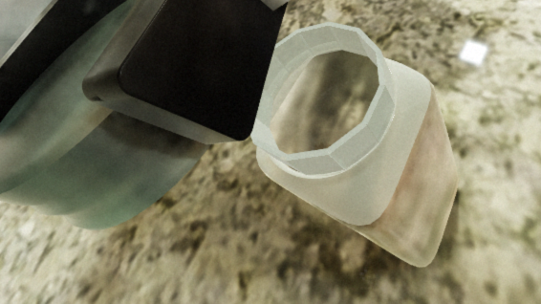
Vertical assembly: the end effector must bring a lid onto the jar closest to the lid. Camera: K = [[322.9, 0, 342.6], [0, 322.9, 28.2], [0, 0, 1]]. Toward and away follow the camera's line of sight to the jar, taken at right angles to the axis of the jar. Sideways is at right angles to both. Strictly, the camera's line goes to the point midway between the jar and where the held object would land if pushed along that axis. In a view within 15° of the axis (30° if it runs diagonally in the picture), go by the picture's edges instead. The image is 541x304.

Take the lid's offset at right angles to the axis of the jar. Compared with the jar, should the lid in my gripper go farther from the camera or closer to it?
It should go closer to the camera.
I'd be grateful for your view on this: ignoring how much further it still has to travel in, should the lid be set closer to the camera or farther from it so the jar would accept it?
closer
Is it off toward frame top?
No
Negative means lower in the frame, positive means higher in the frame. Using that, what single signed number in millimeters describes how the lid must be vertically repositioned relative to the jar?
+24.5 mm
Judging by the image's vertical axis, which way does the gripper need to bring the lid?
Up
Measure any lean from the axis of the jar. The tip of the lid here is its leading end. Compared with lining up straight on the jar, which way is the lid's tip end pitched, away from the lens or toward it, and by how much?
Toward the lens, 12°
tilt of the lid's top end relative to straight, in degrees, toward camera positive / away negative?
-12°
